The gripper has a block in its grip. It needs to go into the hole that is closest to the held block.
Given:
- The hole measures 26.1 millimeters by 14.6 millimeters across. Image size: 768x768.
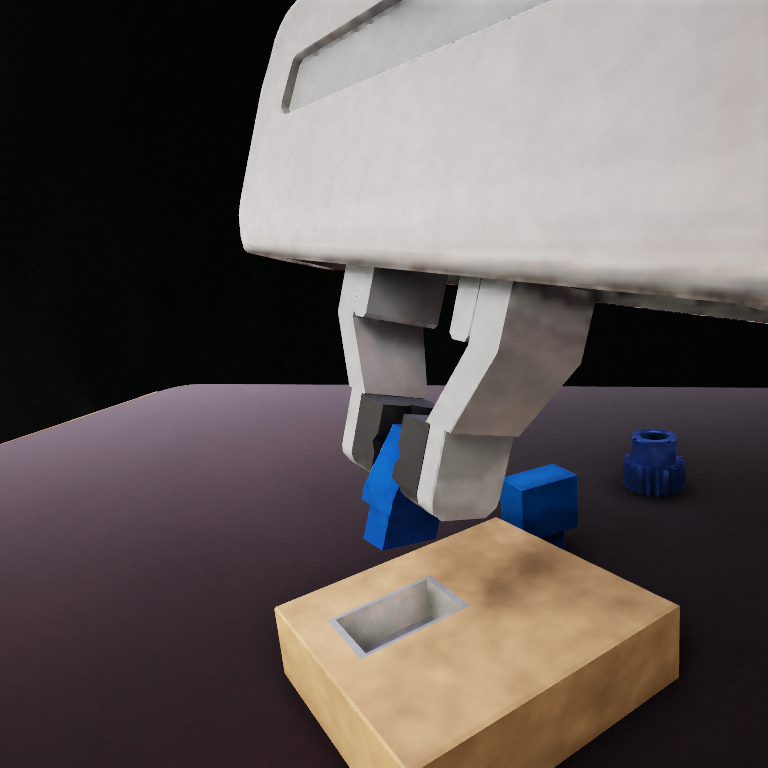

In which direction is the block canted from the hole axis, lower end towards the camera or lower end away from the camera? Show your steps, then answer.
If it were straight, the block would be seen about 63° from end-on
It's seen about 68° from end-on
Its upper end leans 68 - 63 = 5° away from the camera, so its lower end points towards the camera
So: towards

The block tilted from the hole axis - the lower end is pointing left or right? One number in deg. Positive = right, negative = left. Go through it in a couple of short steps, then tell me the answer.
Lower end at (400, 538)
10 mm back along its center line: (409, 496)
If it were straight, that would be at (396, 497)
The difference has a component of 12.8 px right
At about 4.49 px/mm, that's 12.8 / 4.49 = 2.9 mm
Its upper end leans asin(2.9 / 10) = 17° that way, so its lower end points left
So: -17

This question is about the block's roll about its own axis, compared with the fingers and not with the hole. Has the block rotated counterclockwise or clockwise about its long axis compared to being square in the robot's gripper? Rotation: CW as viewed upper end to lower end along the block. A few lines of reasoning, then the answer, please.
Across its lower end, its midline runs from (391, 532) to (410, 544)
Square in the fingers, that would run from (393, 532) to (408, 544)
So it's rolled about 12° counterclockwise
So: counterclockwise

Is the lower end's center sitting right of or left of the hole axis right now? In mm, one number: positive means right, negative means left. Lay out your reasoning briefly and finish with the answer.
Lower end at (400, 538), hole at (399, 612)
Gap along the axis ≈ 17.4 mm
Pushed straight in, it lands at (407, 607)
Its miss has a component of 9.2 px right
Scale that way ≈ 4.33 px/mm
Offset = 9.2 / 4.33 = 2.1 mm
So: 2.1

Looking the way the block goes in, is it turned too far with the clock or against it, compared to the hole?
Against it

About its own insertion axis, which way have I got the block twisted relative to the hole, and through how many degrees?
Counterclockwise, through 12 degrees.

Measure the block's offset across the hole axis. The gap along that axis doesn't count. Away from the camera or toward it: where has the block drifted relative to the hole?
Away from it

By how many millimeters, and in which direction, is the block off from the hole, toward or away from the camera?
1.9 mm away from the camera

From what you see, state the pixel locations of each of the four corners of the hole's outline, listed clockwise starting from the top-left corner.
(334, 620), (427, 579), (463, 605), (365, 653)

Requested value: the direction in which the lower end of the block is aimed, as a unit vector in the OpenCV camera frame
[-0.19, 0.97, 0.14]

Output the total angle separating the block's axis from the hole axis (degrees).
17
